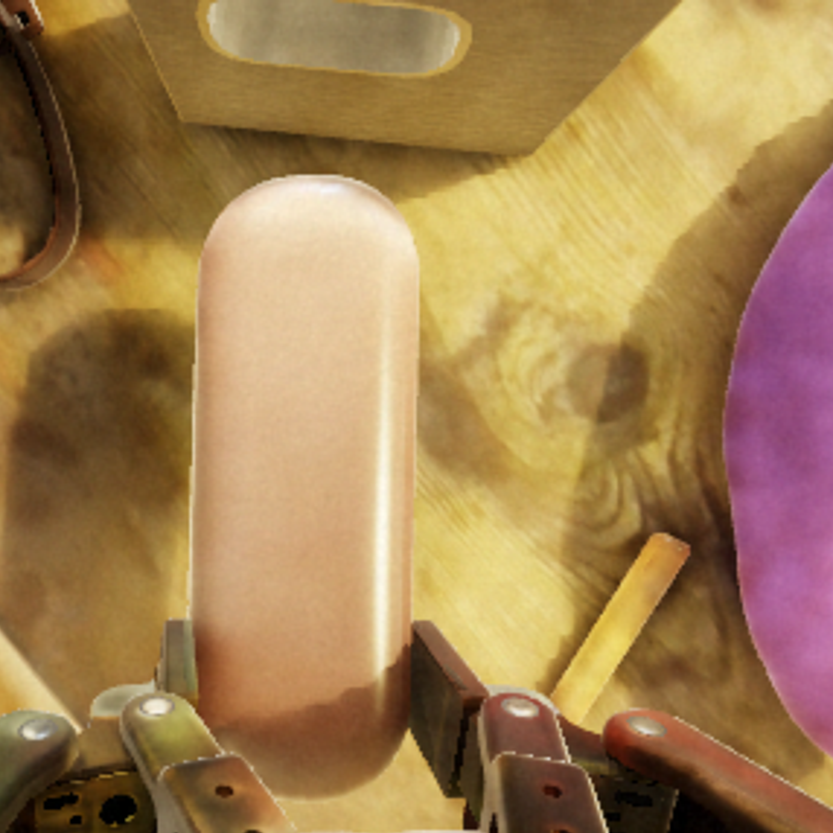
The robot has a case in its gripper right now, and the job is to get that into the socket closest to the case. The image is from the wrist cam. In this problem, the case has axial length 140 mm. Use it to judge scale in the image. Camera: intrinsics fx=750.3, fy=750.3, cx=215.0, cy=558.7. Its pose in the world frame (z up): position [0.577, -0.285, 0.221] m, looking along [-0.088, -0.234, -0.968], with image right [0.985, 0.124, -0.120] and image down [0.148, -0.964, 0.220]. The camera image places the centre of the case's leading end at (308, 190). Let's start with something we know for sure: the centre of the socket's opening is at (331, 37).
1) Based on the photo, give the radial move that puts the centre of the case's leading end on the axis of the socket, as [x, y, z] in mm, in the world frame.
[0.2, 0.0, 1.9]

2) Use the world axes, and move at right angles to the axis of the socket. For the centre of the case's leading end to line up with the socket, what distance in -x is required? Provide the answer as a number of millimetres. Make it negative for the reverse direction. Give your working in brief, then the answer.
Move right ≈ 0.1 mm, along [1.00, 0.00, -0.03]
Move away from the camera ≈ -1.9 mm, along [-0.03, 0.00, -1.00]
x: 0.1 × 1.0 + -1.9 × -0.03 = 0.2 mm
Answer: -0.2

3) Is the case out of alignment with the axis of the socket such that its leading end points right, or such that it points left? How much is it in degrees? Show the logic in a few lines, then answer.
Leading end at (308, 190)
50 mm back along its center line: (303, 403)
If it were straight, that would be at (278, 407)
The difference has a component of 23.5 px right
At about 4.18 px/mm, that's 23.5 / 4.18 = 5.6 mm
Its tail end leans asin(5.6 / 50) = 6° that way, so its leading end points left
Answer: Left, 6°

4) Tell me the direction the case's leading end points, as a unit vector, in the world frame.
[-0.12, 0.96, -0.25]

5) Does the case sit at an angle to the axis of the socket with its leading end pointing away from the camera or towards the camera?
Away

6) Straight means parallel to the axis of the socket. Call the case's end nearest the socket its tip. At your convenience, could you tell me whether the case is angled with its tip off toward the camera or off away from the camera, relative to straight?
Away

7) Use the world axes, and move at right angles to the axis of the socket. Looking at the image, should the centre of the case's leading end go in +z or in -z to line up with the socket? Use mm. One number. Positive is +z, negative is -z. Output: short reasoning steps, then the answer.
Move right ≈ 0.1 mm, along [1.00, 0.00, -0.03]
Move away from the camera ≈ -1.9 mm, along [-0.03, 0.00, -1.00]
z: 0.1 × -0.03 + -1.9 × -1.0 = 1.9 mm
Answer: 1.9

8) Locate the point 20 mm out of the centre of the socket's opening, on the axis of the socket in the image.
(316, 137)

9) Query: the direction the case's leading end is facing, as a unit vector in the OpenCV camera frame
[0.03, -1.00, 0.03]

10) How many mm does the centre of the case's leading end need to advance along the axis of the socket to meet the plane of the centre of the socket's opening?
30.8 mm

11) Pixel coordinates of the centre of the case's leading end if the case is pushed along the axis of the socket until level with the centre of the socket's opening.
(330, 41)
